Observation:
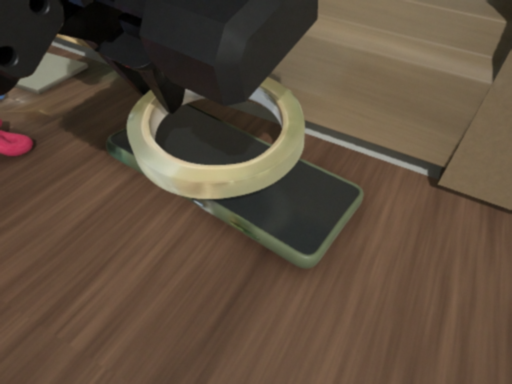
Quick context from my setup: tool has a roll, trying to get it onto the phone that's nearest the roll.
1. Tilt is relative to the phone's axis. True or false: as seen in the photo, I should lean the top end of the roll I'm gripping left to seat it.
False
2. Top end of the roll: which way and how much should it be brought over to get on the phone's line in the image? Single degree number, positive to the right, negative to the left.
7°
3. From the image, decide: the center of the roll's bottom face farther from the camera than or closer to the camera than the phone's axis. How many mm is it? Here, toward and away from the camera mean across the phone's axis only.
closer, 4.0 mm
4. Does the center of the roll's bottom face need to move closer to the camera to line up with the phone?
no
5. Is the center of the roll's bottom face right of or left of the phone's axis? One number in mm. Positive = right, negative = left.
-7.7
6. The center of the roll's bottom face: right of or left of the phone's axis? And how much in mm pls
left, 7.7 mm
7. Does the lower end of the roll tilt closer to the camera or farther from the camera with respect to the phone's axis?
farther
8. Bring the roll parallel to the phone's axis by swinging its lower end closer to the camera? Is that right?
yes
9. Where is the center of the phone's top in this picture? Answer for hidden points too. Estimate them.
(231, 162)
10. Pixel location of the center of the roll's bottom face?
(220, 135)
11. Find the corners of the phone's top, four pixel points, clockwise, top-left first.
(100, 139), (180, 98), (370, 187), (313, 263)
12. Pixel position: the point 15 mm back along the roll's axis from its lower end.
(217, 116)
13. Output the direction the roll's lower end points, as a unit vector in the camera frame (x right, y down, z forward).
[0.03, 0.62, 0.78]
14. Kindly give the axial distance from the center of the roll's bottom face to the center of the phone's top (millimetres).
23.6 mm
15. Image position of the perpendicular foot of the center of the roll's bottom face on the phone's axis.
(233, 132)
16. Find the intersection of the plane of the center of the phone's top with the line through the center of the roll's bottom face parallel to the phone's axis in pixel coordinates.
(219, 165)
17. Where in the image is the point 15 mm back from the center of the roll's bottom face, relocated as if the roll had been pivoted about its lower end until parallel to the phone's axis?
(221, 113)
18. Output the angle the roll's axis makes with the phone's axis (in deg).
11 degrees
